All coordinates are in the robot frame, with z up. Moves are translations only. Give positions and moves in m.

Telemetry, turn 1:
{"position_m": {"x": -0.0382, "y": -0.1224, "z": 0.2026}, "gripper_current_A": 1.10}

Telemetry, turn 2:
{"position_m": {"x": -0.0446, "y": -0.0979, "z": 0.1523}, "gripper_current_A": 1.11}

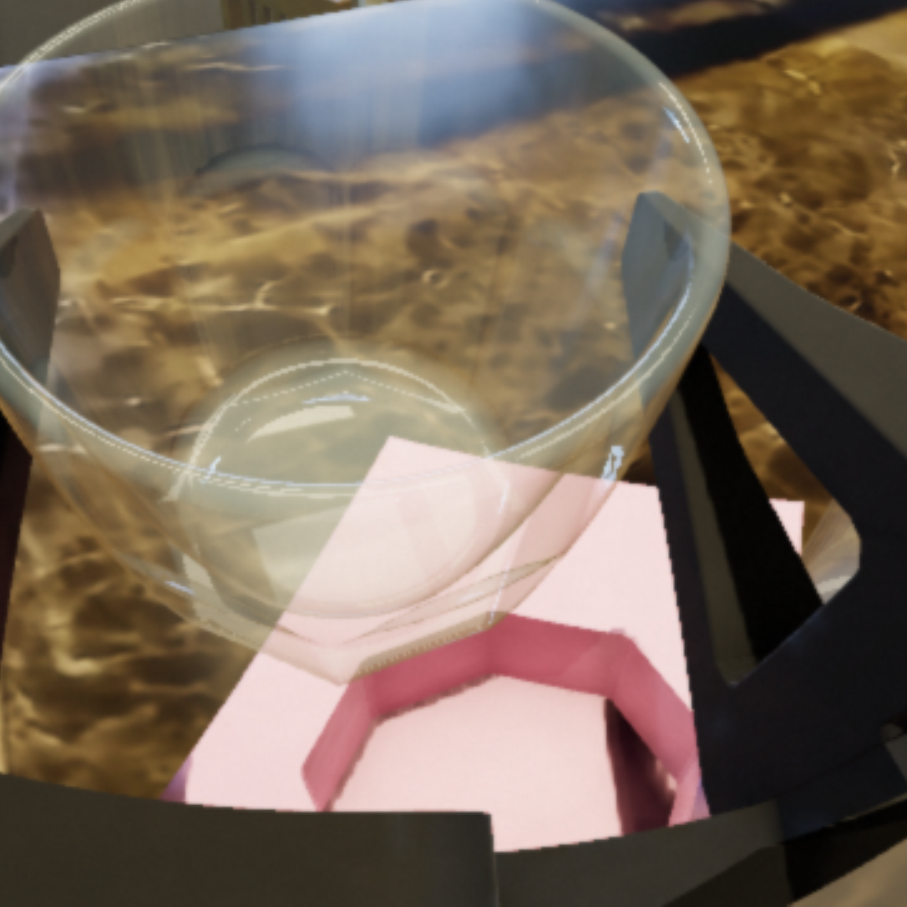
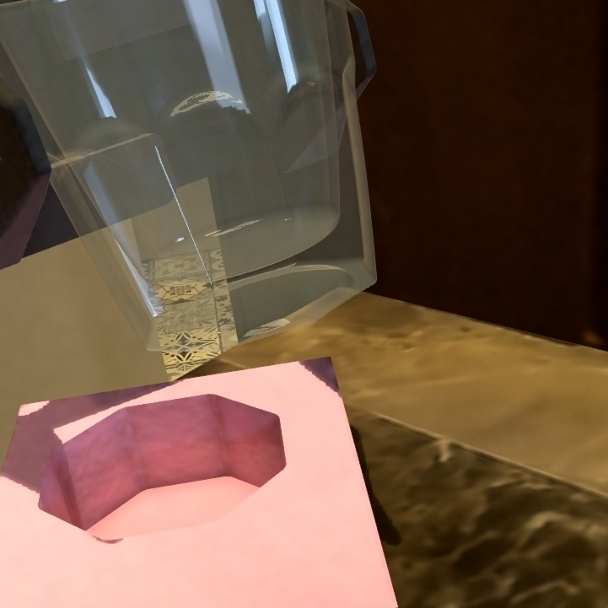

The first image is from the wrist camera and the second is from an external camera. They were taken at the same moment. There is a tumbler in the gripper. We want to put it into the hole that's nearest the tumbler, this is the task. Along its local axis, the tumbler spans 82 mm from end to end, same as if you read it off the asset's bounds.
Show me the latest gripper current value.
1.11 A
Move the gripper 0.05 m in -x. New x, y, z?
{"x": -0.0946, "y": -0.0979, "z": 0.1523}
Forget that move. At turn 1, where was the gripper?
{"x": -0.0382, "y": -0.1224, "z": 0.2026}
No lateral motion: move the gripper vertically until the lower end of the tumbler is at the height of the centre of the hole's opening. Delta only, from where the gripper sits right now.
{"x": 0.0000, "y": 0.0000, "z": -0.0507}
